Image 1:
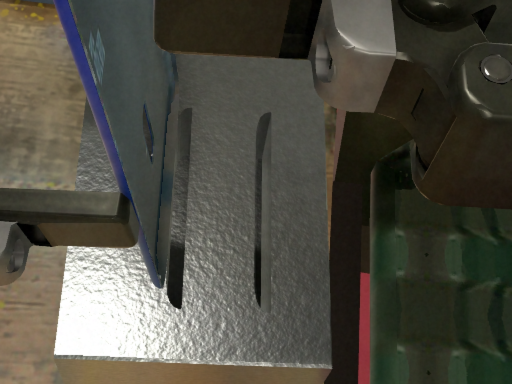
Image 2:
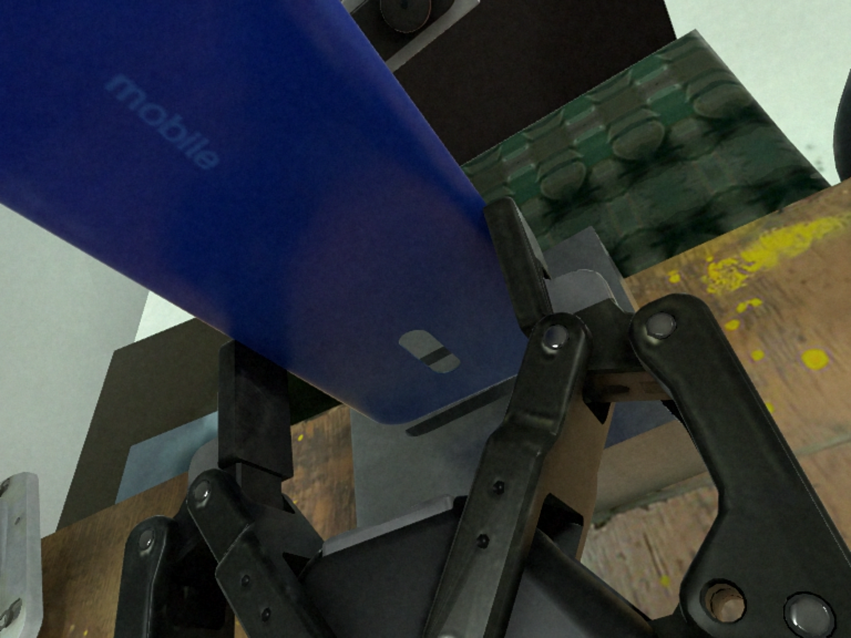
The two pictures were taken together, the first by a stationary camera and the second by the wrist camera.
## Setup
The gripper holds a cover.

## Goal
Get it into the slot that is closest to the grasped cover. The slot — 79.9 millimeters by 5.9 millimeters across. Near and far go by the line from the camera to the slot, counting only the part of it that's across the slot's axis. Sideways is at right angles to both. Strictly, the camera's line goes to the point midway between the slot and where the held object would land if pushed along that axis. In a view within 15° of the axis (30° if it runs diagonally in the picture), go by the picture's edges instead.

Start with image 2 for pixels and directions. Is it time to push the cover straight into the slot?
Not yet. Tilt the cover's back end 5.9° to the far side, pivoting on its leading end. Shift the cover 0.17 cm toward the top of the picture and 0.41 cm to the far side. Then push it straight in.
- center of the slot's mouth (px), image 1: (179, 201)
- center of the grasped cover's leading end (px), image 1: (166, 185)
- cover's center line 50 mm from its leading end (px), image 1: (149, 110)
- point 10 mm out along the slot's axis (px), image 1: (179, 188)
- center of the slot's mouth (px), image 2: (493, 394)
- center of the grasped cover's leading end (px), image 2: (479, 388)
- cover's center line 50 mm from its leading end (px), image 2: (404, 325)
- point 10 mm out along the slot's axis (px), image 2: (480, 382)
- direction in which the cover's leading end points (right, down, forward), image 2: [0.50, 0.45, 0.74]
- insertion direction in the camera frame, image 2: [0.55, 0.51, 0.66]
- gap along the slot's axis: 1.31 cm
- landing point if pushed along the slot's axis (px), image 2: (497, 403)
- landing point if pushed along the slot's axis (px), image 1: (166, 202)
